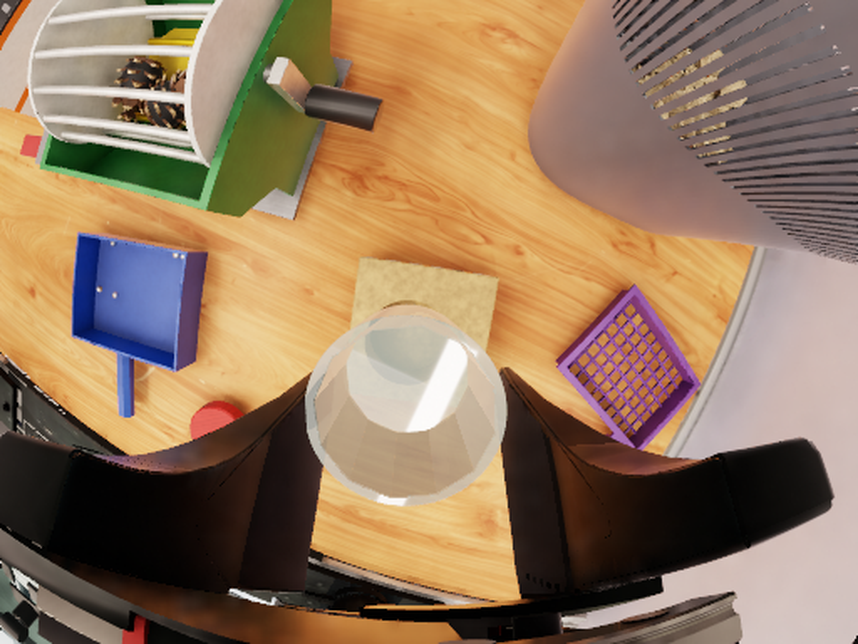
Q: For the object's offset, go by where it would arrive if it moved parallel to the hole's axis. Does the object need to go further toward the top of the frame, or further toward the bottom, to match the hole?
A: Further toward the bottom
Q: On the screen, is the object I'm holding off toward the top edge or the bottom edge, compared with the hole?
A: top
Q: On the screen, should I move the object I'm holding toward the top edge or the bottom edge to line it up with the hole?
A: bottom
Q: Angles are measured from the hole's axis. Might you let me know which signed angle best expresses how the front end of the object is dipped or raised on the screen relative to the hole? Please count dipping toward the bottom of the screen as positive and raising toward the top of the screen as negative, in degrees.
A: +4°
